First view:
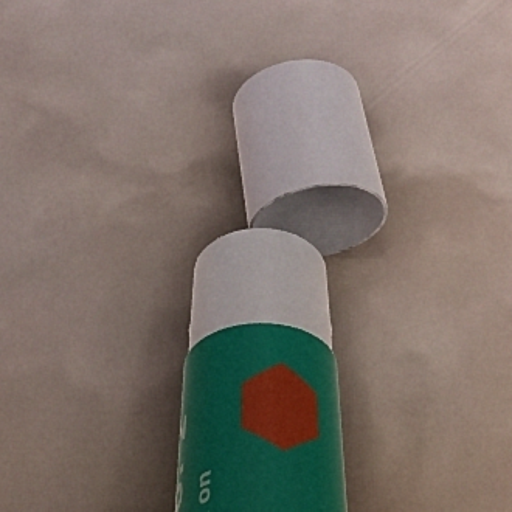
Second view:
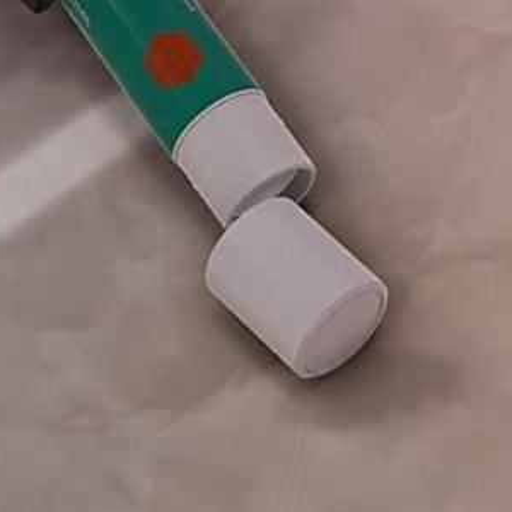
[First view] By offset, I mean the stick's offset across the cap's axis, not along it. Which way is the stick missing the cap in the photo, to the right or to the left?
It's missing it to the left.

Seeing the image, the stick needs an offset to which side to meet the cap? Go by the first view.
The right

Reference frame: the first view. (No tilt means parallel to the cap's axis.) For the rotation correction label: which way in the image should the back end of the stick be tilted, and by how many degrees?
Right, 5.7°

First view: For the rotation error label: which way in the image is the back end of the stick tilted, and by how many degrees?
Left, 5.7°

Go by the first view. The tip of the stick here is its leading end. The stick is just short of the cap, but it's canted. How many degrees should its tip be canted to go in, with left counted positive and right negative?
+5.7°

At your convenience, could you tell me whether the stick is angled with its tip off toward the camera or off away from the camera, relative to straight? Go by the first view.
Away

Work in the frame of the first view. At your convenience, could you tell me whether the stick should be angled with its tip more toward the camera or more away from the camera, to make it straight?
Toward

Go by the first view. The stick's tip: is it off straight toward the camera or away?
Away, by 12.5°.
